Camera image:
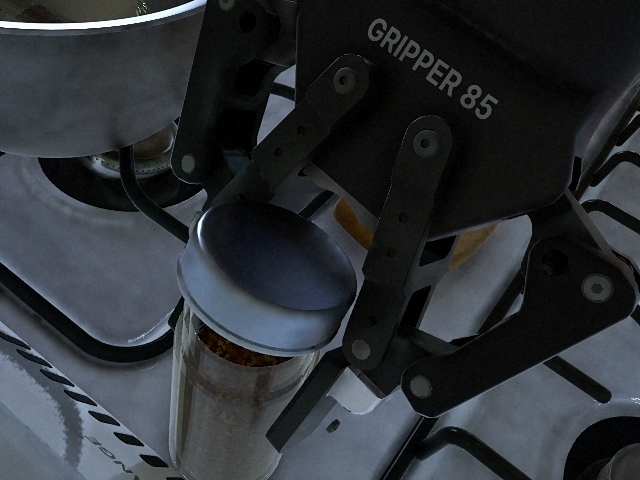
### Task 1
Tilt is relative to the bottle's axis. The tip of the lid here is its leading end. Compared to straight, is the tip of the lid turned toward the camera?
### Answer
Yes
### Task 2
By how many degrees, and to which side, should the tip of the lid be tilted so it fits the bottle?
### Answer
12° to the right
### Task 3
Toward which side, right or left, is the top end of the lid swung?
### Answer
right
